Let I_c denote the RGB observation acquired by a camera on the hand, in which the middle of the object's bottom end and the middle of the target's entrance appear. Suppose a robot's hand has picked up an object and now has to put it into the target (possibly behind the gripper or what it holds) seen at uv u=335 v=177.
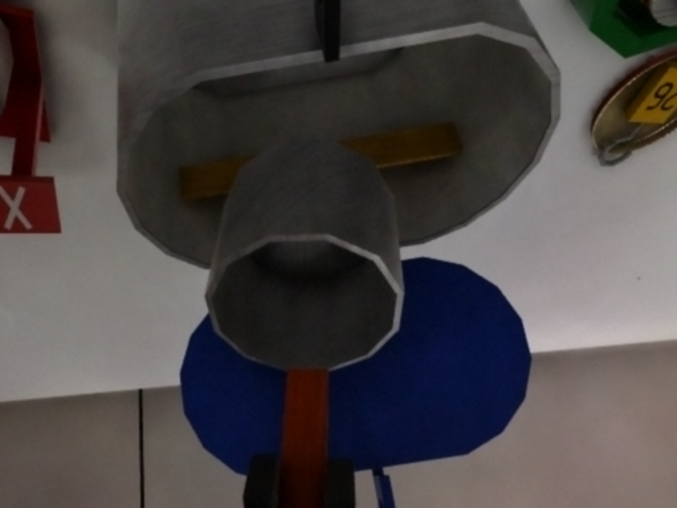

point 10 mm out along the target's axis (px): [341, 198]
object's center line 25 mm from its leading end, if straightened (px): [320, 276]
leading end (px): [308, 219]
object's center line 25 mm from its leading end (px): [306, 266]
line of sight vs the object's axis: 36 deg
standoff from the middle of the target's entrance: 10 mm
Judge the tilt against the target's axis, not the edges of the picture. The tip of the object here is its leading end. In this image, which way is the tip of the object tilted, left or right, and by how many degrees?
Right, 8 degrees
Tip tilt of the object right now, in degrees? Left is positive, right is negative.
-8°
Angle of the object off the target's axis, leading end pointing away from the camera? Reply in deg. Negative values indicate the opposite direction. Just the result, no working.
13
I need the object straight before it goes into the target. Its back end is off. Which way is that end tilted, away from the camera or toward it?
Toward the camera.
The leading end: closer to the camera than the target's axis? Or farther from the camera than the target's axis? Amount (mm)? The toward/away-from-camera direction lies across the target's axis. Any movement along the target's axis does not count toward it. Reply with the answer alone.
5 mm farther
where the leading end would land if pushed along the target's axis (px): [304, 197]
